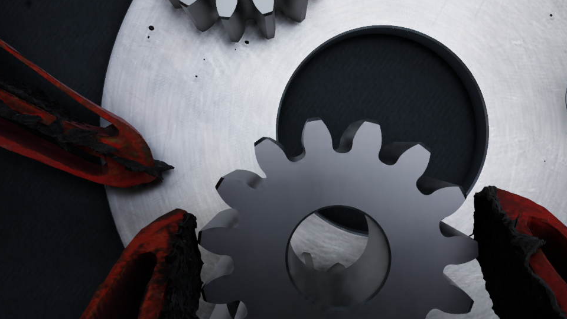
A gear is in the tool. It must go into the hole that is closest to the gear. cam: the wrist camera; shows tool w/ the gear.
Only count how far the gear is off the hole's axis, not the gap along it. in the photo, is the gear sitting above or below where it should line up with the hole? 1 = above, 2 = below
2
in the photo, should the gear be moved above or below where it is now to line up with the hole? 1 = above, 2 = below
1
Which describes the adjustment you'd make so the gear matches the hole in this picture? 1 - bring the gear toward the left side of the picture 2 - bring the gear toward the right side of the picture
2
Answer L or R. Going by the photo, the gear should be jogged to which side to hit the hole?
R
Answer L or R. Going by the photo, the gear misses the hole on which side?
L
